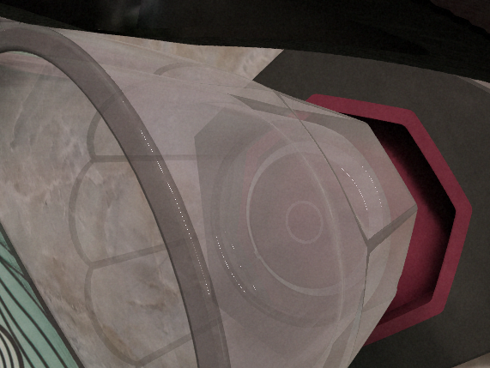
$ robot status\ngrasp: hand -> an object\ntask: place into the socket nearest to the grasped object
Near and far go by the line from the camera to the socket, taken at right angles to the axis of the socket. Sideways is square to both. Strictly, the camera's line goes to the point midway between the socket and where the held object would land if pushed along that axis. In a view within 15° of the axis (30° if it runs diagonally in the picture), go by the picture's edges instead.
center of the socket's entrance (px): [341, 224]
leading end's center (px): [310, 220]
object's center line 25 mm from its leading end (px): [262, 236]
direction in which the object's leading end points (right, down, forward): [0.71, -0.17, 0.68]
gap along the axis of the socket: 0.0065 m
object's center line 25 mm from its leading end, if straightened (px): [266, 238]
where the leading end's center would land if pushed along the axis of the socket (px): [319, 216]
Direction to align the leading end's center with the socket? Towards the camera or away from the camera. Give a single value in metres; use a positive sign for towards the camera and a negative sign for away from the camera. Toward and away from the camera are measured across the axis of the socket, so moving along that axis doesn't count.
0.0057
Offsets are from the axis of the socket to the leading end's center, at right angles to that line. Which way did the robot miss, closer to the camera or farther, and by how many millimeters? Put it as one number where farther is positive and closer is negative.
+5.7 mm
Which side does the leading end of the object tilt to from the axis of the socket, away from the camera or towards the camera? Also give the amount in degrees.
1° towards
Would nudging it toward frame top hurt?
Yes
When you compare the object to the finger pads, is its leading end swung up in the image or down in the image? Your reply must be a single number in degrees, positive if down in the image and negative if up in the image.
1
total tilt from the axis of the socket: 2°
